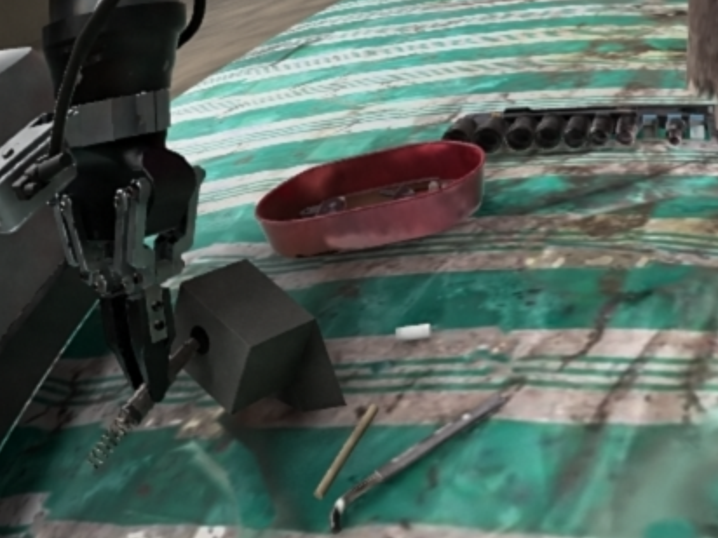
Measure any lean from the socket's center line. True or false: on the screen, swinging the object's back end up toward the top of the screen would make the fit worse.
False

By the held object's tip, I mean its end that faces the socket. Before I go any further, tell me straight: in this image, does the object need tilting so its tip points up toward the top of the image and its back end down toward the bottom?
No

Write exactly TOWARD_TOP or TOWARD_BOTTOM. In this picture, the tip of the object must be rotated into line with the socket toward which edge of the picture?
TOWARD_BOTTOM

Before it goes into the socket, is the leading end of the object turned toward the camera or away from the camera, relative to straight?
toward

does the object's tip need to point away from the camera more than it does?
yes

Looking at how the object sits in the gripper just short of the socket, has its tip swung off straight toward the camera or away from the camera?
Its tip has swung 9° toward the camera.
